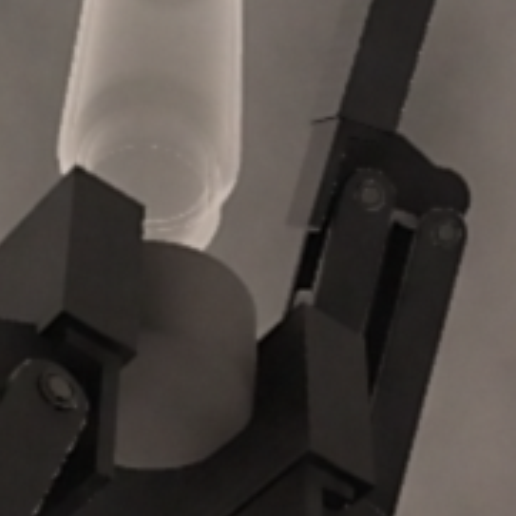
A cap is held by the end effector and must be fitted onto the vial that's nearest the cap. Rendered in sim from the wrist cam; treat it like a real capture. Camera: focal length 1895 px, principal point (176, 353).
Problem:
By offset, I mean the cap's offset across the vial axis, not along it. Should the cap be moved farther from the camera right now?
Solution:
No
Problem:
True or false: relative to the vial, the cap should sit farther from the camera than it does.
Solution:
False
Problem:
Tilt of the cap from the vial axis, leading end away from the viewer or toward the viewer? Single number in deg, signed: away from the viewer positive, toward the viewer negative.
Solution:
-14
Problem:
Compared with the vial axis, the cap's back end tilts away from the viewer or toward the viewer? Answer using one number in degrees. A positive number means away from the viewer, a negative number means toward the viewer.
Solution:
14
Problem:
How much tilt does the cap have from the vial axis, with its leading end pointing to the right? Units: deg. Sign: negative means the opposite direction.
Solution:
1
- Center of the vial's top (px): (143, 212)
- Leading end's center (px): (152, 310)
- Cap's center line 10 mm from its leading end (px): (145, 387)
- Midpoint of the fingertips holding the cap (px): (167, 307)
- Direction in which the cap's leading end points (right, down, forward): [0.06, -0.73, 0.68]
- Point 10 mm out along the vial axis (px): (138, 260)
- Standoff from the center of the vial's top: 18.1 mm
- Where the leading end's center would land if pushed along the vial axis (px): (159, 220)
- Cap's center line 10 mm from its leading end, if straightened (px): (147, 366)
